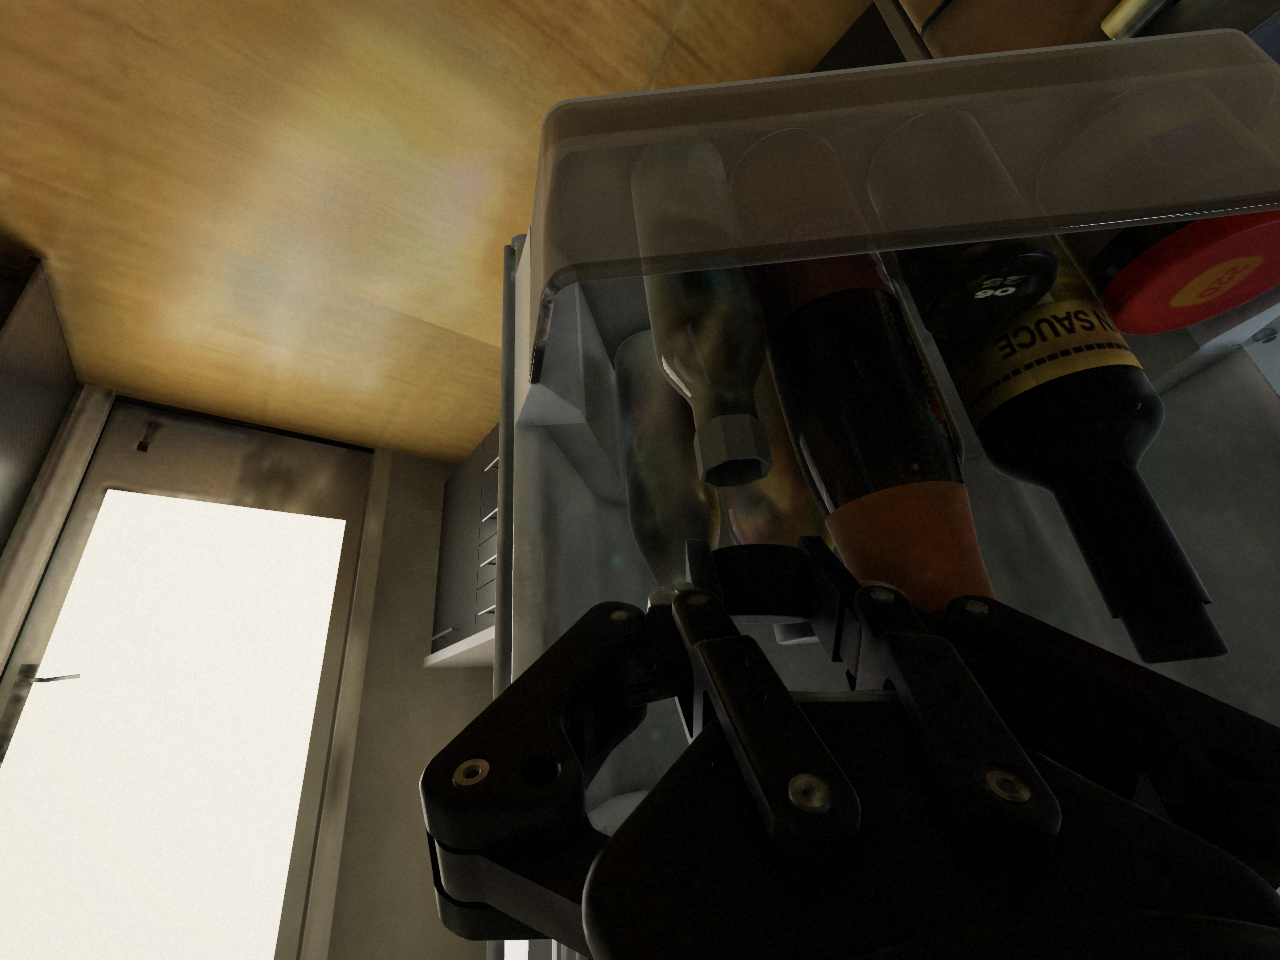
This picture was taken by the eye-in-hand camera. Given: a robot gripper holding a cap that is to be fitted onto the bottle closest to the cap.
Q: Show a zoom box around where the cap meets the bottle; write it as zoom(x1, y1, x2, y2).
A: zoom(630, 340, 930, 640)
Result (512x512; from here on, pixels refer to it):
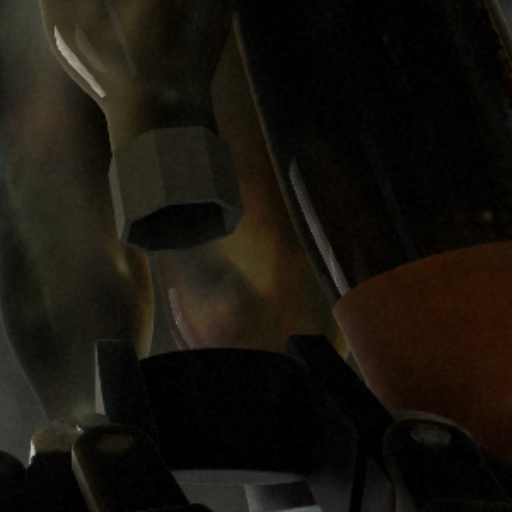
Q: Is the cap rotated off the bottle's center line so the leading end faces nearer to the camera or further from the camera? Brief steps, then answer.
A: Leading end at (217, 365)
20 mm back along its center line: (222, 478)
If it were straight, that would be at (240, 476)
The difference has a component of 0.9 px further from the camera
At about 0.82 px/mm, that's 0.9 / 0.82 = 1.1 mm
Its back end leans asin(1.1 / 20) = 3° that way, so its leading end points nearer to the camera
Answer: Nearer
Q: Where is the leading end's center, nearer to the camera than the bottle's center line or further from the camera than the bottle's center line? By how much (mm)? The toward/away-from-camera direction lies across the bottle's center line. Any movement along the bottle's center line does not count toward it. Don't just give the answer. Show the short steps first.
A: Leading end at (217, 365), bottle at (180, 228)
Gap along the axis ≈ 30.0 mm
Pushed straight on, it lands at (186, 219)
Its miss has a component of 7.4 px nearer to the camera
Scale that way ≈ 2.03 px/mm
Offset = 7.4 / 2.03 = 3.6 mm
Answer: Nearer, 3.6 mm
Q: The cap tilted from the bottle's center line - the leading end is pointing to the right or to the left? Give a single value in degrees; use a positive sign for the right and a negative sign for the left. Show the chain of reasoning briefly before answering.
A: Leading end at (217, 365)
20 mm back along its center line: (222, 478)
If it were straight, that would be at (240, 476)
The difference has a component of 17.7 px to the left
At about 5.82 px/mm, that's 17.7 / 5.82 = 3.0 mm
Its back end leans asin(3.0 / 20) = 9° that way, so its leading end points to the right
Answer: 9
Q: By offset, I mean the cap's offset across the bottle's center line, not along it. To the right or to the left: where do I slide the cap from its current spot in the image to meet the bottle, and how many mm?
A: To the left, 1.6 mm
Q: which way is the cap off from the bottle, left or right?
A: right
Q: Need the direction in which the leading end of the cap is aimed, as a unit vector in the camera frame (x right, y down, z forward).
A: [0.03, -0.94, 0.34]
